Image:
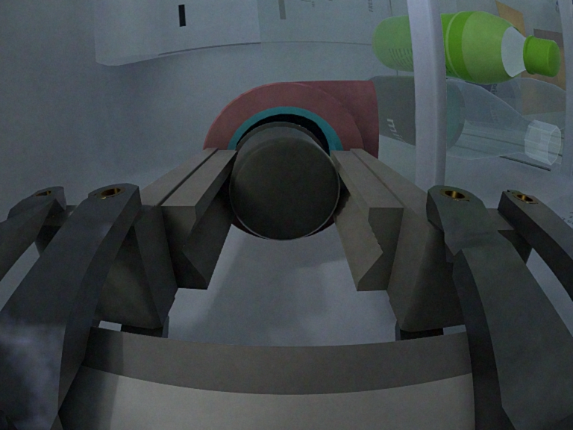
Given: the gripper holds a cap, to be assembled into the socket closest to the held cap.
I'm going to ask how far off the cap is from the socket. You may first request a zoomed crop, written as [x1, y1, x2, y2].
[170, 50, 400, 280]
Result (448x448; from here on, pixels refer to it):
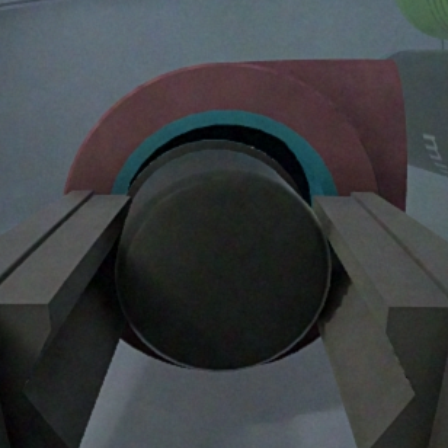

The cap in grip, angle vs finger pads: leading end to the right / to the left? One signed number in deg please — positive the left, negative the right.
5.6
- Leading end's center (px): (213, 234)
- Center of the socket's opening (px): (225, 229)
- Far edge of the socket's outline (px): (247, 321)
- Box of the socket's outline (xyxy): [120, 124, 328, 324]
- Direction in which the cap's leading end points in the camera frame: [-0.09, -0.42, 0.90]
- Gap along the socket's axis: 0.9 mm
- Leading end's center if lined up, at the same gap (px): (225, 230)
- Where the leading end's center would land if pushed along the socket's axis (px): (213, 233)
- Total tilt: 0.7°
